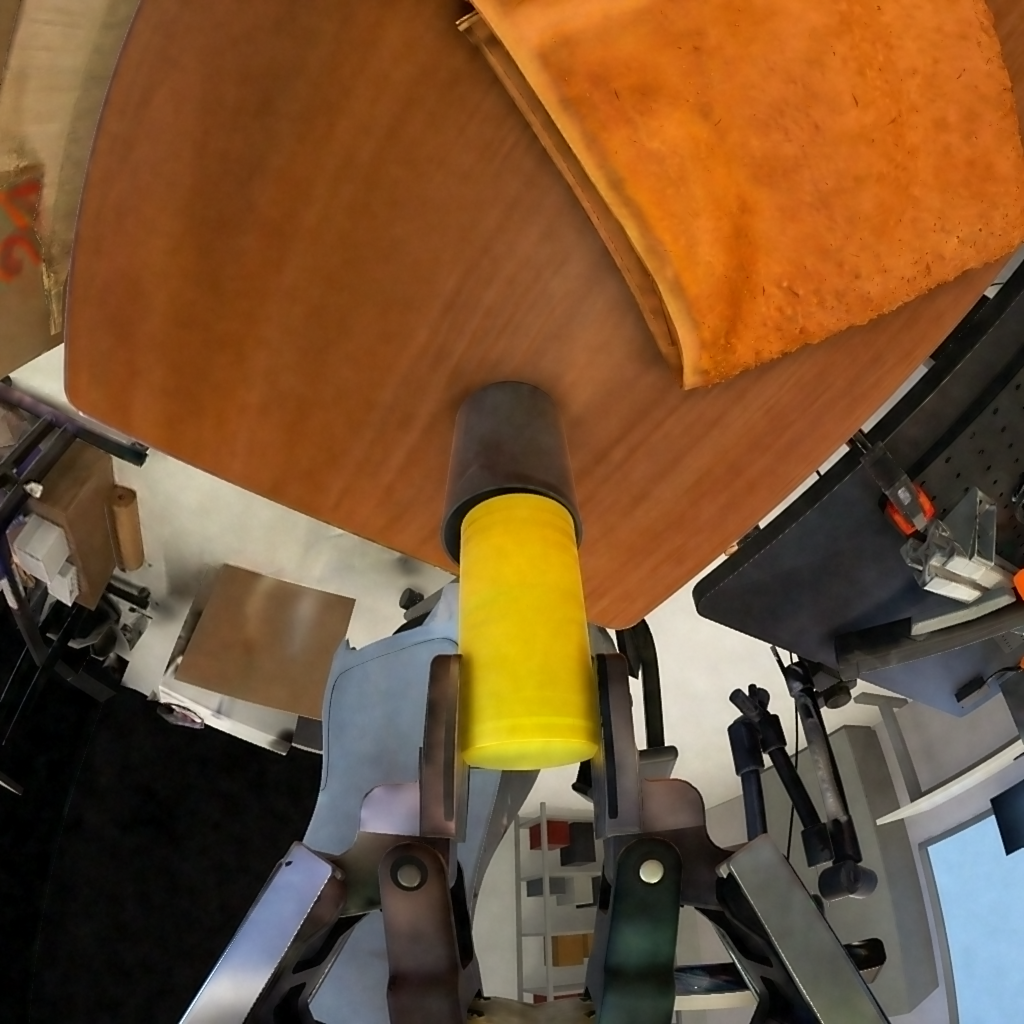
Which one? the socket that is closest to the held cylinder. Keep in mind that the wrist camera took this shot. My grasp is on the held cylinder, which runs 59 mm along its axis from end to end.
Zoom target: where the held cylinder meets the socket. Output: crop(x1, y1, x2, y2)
crop(190, 400, 730, 940)
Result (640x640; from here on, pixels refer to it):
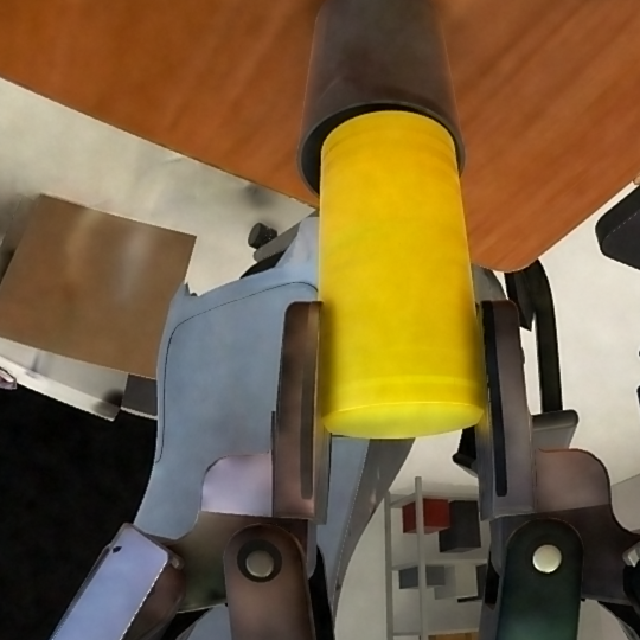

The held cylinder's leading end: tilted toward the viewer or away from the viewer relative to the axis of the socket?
Toward

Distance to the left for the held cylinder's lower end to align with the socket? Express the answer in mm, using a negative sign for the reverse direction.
1.7

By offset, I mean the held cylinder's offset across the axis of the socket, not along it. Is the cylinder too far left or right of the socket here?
right

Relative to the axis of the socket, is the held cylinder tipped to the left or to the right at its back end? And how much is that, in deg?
Right, 1 deg

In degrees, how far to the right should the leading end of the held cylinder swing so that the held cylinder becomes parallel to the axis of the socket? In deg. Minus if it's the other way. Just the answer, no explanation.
1

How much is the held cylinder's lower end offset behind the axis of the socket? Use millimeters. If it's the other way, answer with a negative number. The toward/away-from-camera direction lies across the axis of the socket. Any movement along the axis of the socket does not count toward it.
-18.1

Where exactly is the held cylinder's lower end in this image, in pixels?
x=388, y=154

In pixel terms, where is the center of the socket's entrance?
x=381, y=164

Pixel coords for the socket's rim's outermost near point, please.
x=379, y=103

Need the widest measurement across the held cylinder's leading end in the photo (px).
133 px

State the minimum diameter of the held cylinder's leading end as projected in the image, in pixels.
81 px

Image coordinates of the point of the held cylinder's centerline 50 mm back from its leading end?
x=399, y=374

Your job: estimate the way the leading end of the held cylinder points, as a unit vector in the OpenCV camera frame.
[-0.04, -0.77, 0.63]

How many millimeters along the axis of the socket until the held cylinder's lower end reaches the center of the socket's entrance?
14.3 mm

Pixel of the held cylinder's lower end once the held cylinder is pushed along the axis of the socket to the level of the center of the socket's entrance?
x=386, y=111

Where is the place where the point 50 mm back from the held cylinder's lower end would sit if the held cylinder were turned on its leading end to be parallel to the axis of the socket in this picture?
x=394, y=361

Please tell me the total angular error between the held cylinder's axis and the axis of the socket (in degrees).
8 deg
